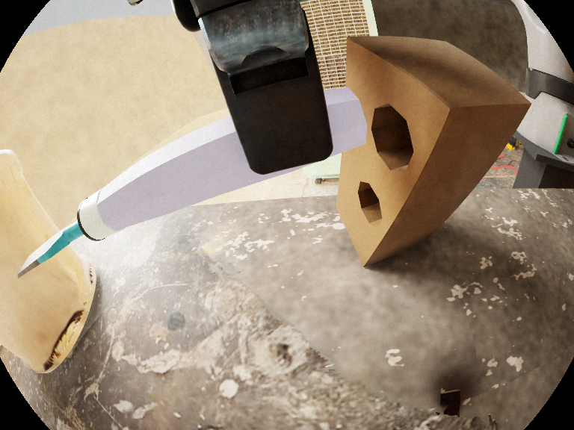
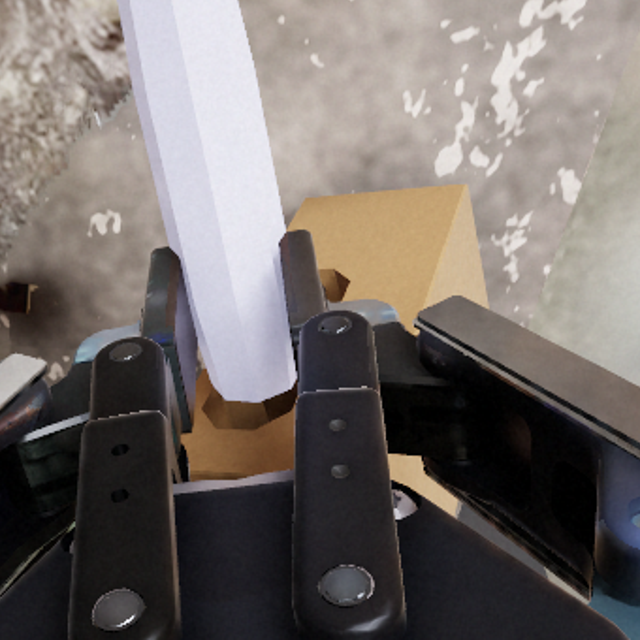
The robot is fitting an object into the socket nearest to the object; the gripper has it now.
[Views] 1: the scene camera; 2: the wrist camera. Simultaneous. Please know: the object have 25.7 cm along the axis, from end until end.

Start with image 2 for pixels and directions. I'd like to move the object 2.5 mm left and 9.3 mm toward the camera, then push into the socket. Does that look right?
Not yet. That move goes the wrong way. Swing the object's rear end 6° left and 2° toward the camera, pivoting on its leading end. Move the object 2.5 mm left and 9.3 mm away from the camera. Then push it straight in.
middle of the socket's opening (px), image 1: (390, 138)
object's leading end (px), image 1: (353, 117)
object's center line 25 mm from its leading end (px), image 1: (278, 137)
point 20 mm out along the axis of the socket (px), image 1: (338, 151)
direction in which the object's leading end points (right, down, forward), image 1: [0.95, -0.30, -0.07]
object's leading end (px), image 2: (256, 376)
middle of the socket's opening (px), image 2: (252, 396)
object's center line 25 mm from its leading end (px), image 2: (235, 276)
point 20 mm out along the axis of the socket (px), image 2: (228, 327)
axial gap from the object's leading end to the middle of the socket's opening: 11.4 mm
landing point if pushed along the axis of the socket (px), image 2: (270, 415)
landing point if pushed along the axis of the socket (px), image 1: (382, 111)
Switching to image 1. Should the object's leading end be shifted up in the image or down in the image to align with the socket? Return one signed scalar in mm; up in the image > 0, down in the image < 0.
-9.6
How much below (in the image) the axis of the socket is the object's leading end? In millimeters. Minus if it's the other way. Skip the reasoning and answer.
-9.6
